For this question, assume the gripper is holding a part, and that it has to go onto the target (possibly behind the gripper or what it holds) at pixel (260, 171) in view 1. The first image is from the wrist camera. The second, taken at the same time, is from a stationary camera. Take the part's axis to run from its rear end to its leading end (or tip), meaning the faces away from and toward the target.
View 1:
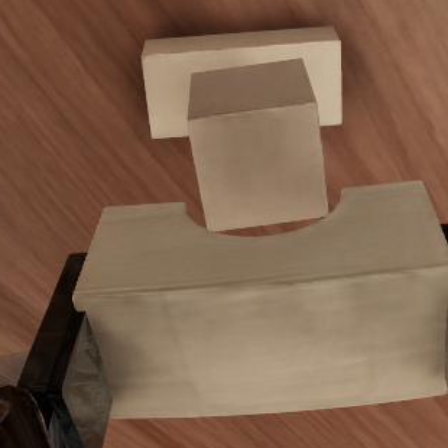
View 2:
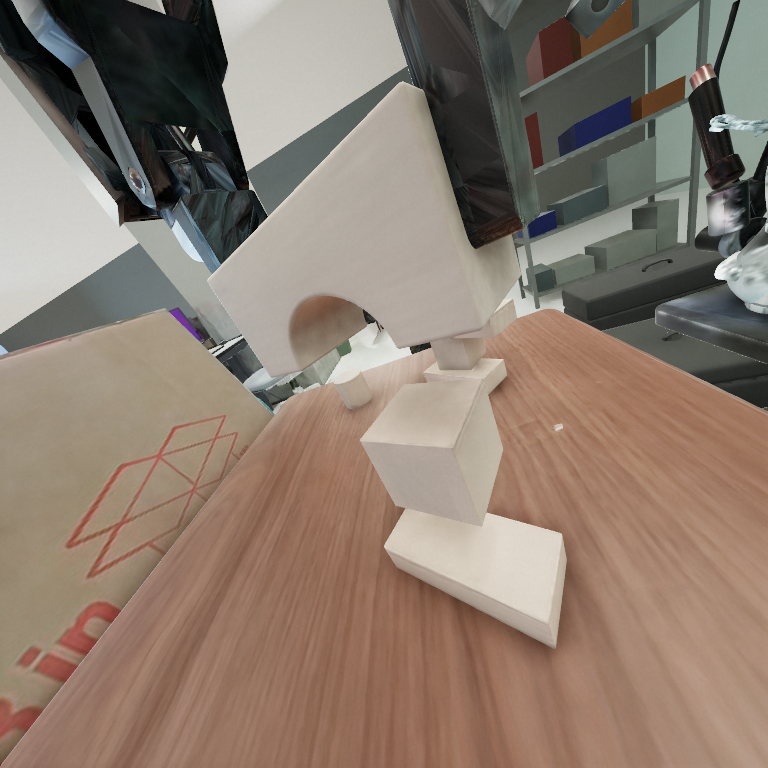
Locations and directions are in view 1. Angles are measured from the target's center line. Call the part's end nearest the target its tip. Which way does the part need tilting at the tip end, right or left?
Left
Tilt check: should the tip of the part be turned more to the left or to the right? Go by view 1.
left
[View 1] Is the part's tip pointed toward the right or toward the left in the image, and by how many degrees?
Toward the right, 3°
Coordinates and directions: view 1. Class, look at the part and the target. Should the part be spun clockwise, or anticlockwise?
anticlockwise
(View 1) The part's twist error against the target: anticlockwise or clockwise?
The twist error is clockwise.
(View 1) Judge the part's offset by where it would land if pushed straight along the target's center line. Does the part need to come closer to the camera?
Yes.
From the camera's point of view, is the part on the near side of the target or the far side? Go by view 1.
The far side.
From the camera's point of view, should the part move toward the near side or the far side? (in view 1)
Toward the near side.
